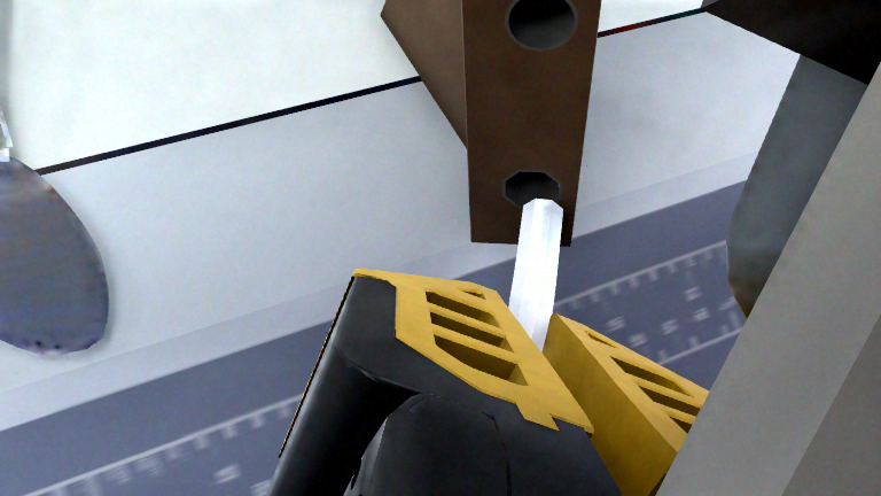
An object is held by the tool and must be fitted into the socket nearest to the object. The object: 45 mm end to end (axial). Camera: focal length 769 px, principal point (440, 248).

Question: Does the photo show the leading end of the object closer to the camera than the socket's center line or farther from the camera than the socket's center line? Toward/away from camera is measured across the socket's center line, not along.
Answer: Farther
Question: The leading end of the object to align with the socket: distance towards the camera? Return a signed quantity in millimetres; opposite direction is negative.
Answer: +1.9
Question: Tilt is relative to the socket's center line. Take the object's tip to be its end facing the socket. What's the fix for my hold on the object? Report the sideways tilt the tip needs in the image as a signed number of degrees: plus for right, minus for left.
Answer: -6°
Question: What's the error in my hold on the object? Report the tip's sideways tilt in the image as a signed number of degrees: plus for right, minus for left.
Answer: 6°
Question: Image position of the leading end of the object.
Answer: (543, 212)
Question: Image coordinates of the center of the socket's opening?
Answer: (531, 190)
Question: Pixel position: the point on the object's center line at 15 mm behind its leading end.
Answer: (533, 272)
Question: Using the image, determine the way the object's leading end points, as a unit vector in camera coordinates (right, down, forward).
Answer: [0.21, -0.78, 0.59]
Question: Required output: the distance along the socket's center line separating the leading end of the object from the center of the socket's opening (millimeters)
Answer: 4.1
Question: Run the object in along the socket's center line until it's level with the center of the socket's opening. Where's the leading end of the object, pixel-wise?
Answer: (543, 196)
